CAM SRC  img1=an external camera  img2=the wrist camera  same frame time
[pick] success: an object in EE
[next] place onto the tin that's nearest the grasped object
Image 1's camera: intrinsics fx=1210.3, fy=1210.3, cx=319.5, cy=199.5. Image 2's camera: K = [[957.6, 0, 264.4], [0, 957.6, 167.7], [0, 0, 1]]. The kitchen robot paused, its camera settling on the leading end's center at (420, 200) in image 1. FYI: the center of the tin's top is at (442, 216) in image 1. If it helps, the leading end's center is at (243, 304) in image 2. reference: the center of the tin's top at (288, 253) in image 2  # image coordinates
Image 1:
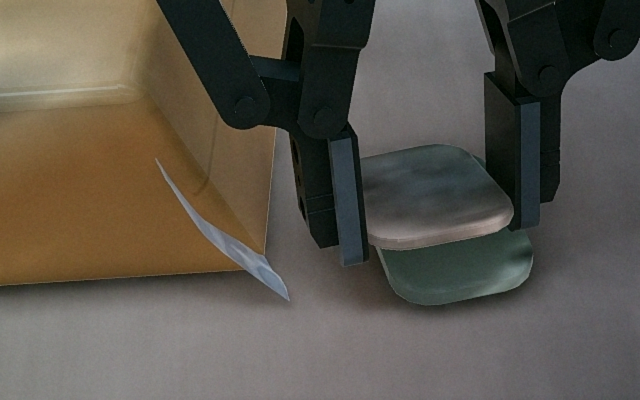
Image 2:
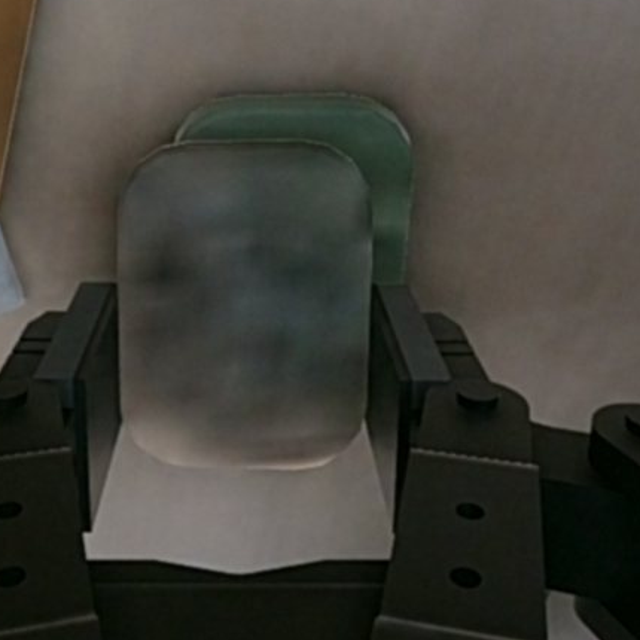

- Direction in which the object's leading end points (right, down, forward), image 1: [0.11, 0.89, 0.43]
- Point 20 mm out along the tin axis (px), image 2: (291, 328)
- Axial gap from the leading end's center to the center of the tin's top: 1.05 cm
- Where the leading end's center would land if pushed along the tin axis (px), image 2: (244, 266)
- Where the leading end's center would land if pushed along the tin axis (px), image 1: (419, 228)
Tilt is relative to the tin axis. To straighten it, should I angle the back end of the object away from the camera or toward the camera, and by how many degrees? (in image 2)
Away from the camera, 17 degrees
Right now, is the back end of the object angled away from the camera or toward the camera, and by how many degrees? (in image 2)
Toward the camera, 17 degrees
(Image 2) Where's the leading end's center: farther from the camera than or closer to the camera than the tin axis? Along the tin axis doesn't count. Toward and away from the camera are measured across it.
Farther
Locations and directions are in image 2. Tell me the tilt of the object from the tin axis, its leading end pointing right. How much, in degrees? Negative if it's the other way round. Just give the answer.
-1
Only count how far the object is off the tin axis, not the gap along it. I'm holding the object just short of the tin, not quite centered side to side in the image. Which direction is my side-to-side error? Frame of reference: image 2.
Leftward.
